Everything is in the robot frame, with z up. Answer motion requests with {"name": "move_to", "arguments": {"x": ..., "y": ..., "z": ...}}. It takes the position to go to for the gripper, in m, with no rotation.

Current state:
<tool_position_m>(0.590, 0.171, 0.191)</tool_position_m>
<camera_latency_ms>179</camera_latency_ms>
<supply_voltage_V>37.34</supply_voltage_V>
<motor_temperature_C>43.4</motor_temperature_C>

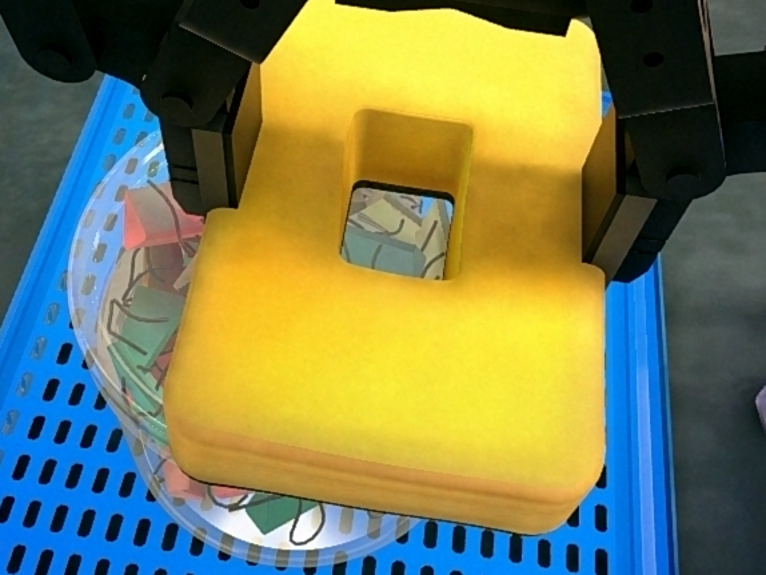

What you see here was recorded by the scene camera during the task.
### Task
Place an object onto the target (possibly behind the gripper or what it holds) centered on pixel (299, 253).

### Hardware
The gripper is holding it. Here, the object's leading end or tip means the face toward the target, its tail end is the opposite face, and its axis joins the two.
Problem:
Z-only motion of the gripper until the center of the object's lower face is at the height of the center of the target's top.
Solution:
{"name": "move_to", "arguments": {"x": 0.590, "y": 0.171, "z": 0.187}}
